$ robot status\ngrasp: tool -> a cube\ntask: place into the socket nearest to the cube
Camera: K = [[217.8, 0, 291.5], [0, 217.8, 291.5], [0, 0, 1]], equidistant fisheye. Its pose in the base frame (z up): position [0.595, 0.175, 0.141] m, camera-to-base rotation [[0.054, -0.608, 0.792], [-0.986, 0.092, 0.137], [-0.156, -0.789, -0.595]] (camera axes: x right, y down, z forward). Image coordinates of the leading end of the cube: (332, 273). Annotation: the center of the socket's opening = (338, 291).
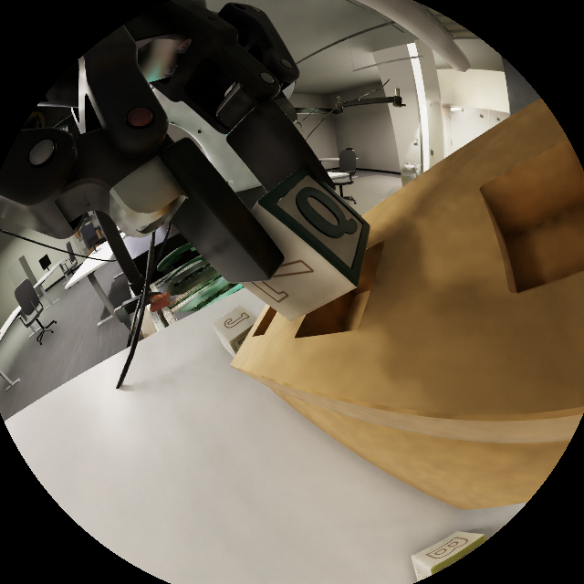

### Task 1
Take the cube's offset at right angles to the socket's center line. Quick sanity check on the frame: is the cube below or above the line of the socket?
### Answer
Above

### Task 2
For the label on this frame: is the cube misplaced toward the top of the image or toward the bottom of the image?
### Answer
Top

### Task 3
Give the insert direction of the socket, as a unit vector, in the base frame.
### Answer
[-0.12, -0.68, -0.72]

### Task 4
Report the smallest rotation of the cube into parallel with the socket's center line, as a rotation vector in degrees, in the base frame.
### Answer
[-1, -1, 1]

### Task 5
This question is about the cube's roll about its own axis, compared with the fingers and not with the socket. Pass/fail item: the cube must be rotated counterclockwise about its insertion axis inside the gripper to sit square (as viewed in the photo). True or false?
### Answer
False

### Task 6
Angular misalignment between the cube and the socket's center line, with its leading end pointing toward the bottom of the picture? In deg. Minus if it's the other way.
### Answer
1

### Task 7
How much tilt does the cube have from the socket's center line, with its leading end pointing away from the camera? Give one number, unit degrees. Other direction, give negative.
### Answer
-1

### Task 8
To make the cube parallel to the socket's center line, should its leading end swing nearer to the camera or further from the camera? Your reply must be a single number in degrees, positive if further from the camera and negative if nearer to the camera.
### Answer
1

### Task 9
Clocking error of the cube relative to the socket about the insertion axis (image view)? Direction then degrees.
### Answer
CCW 11 deg

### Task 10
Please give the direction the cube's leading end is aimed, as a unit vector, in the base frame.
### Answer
[-0.14, -0.67, -0.73]

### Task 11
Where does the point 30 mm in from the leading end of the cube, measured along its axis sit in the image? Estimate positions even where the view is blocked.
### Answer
(259, 213)

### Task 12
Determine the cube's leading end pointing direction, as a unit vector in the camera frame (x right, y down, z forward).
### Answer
[0.77, 0.60, 0.23]

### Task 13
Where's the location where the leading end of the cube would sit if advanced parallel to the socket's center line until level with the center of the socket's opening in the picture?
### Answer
(344, 283)

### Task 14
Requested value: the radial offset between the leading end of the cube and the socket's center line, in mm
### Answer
3.4 mm
